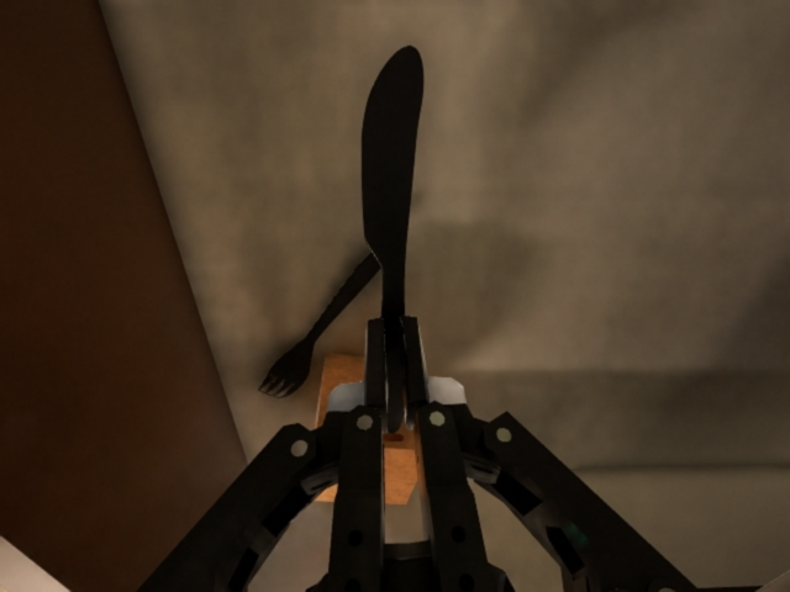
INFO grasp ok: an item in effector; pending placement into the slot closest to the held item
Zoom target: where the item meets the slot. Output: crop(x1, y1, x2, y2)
crop(370, 350, 500, 480)
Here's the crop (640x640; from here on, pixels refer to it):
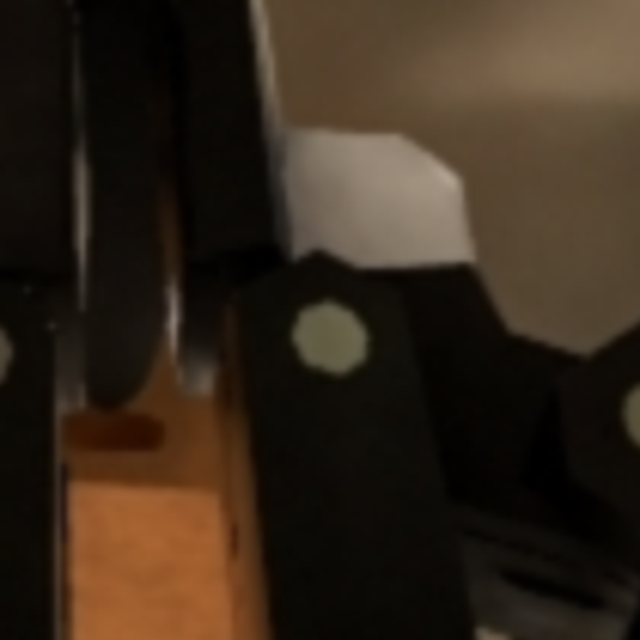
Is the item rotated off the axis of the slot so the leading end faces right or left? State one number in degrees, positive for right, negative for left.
12
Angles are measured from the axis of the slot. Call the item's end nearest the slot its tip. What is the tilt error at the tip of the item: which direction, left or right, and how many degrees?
Right, 12°
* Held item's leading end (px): x=107, y=401
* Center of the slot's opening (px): x=94, y=427
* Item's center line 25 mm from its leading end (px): x=106, y=235
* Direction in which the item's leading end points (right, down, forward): [0.00, 0.83, 0.56]
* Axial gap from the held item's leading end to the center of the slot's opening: 3.6 mm
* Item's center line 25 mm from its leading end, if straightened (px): x=165, y=240
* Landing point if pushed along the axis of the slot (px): x=100, y=423
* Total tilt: 13 deg
